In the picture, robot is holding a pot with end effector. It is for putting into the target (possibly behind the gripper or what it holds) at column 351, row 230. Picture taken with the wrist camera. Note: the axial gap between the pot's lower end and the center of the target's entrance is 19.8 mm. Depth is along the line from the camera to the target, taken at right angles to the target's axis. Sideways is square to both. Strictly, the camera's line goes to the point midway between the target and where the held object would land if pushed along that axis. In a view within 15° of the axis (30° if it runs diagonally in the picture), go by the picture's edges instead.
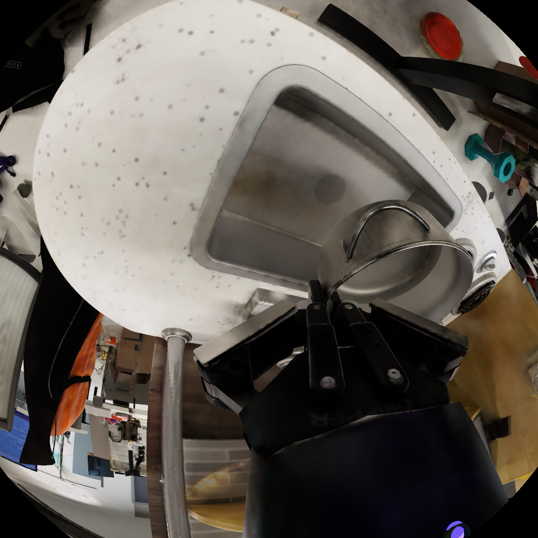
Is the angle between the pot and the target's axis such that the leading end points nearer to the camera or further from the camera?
further

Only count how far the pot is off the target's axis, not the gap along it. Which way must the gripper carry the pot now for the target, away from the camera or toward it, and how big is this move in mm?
Toward the camera, 21.7 mm.

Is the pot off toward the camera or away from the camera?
away from the camera

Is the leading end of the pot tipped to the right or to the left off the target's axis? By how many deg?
right, 6°

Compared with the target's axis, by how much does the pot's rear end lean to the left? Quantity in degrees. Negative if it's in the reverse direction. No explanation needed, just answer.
+6

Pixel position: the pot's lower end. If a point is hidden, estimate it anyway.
(379, 251)

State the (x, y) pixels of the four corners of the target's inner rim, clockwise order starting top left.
(287, 78), (456, 216), (370, 301), (201, 258)

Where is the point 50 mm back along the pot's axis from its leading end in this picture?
(397, 295)

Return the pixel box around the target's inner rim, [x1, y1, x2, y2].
[201, 78, 456, 301]

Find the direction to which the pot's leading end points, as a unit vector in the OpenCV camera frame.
[0.02, -0.72, 0.69]

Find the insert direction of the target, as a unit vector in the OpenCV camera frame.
[-0.11, -0.72, 0.68]

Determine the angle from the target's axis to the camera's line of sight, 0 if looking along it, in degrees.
45°

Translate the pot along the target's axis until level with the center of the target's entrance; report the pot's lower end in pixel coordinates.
(370, 237)
